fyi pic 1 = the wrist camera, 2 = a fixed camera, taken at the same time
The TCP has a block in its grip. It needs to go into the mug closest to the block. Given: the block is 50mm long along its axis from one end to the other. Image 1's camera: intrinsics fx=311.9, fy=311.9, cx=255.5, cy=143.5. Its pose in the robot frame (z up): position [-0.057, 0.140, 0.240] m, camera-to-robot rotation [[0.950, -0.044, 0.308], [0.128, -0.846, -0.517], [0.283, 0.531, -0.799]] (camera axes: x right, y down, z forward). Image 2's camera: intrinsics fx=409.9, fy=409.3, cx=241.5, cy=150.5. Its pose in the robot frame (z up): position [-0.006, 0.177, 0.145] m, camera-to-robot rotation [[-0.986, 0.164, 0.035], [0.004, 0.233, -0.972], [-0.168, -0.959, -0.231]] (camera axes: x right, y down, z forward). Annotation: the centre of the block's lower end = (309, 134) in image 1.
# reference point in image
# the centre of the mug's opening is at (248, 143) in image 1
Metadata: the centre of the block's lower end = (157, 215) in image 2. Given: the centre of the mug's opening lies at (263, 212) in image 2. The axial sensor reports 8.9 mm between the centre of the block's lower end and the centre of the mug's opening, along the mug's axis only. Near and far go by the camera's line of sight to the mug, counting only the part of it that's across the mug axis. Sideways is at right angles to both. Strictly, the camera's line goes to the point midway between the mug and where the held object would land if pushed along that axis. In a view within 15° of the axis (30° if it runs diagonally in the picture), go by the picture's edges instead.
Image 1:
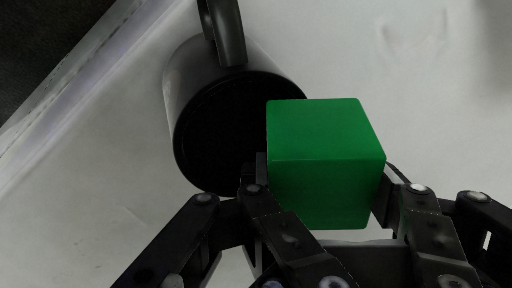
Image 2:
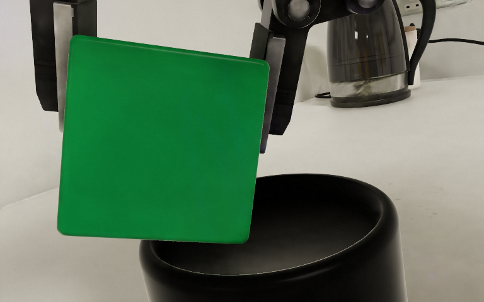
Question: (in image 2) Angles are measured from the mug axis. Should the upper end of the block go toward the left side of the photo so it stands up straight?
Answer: Yes
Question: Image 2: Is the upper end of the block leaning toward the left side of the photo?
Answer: No
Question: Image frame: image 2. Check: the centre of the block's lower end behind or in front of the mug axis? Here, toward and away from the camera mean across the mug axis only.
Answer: In front
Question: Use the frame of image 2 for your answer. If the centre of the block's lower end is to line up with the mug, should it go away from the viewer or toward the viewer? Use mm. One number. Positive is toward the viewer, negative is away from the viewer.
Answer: -5.6
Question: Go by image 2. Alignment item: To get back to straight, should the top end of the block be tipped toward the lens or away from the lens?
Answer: The top end should be tipped 5.2° toward the lens.
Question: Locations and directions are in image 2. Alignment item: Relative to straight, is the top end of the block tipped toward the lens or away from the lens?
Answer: The top end is tipped 5.2° away from the lens.
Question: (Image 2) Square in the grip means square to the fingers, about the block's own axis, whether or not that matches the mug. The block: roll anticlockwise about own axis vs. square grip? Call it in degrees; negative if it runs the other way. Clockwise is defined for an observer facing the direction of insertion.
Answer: +1.2
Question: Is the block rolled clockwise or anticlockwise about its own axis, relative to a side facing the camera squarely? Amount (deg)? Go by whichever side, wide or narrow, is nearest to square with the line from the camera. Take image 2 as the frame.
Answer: Anticlockwise, 0.5 degrees
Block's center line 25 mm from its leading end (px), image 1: (314, 163)
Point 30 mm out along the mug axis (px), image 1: (264, 174)
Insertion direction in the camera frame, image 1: [-0.28, -0.53, 0.80]
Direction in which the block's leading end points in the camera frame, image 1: [0.01, -0.62, 0.78]
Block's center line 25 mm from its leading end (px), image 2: (165, 137)
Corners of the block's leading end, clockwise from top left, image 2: (89, 192), (223, 201), (249, 246), (54, 237)
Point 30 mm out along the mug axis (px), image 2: (249, 128)
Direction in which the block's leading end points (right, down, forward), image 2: [-0.11, 0.99, 0.11]
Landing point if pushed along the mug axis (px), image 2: (163, 240)
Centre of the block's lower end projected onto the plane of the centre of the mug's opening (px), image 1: (302, 127)
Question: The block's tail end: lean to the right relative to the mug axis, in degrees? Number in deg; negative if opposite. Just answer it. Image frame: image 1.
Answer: -17.3
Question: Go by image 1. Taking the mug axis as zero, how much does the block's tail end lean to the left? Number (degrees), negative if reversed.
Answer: +17.3
